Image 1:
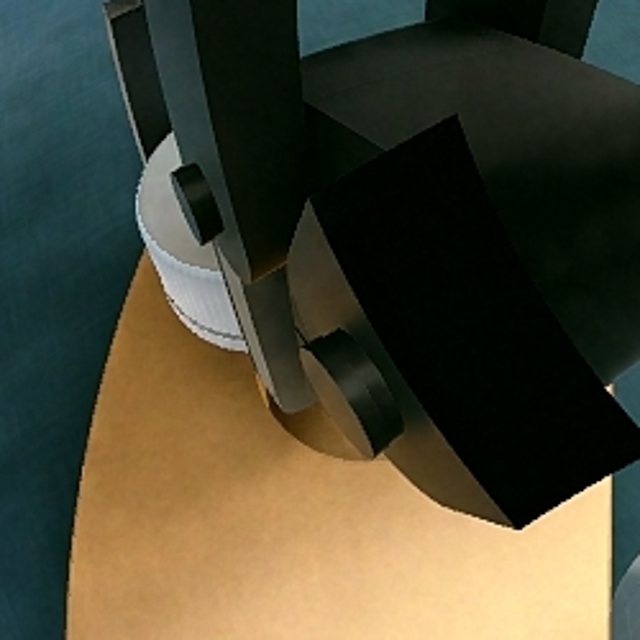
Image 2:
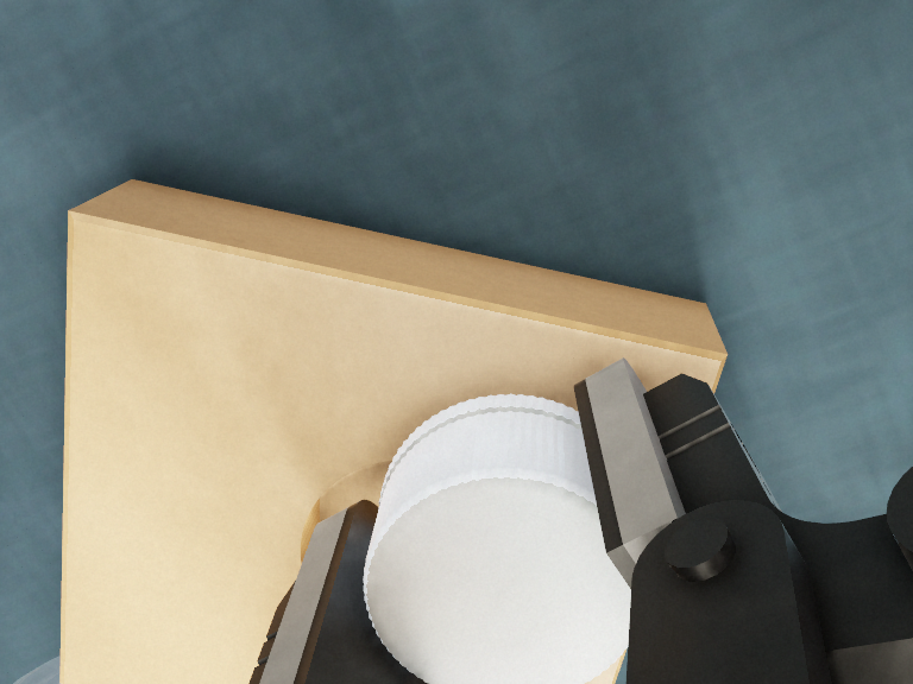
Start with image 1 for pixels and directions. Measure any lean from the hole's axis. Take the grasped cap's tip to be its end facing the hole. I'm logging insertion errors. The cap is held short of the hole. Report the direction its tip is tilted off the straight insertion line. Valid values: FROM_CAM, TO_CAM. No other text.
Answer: TO_CAM
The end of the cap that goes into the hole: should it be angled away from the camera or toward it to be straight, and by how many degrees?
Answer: Away from the camera, 4°
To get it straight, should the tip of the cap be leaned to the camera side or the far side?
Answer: Lean it 4° to the far side.
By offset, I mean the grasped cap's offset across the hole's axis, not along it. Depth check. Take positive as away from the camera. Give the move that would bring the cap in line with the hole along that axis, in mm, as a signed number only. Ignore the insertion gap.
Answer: -14
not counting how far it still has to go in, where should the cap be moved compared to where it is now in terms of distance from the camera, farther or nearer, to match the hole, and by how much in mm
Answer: nearer, 14 mm
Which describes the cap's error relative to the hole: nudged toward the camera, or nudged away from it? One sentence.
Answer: It's nudged away from the camera.
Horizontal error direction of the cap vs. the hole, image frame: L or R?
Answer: L
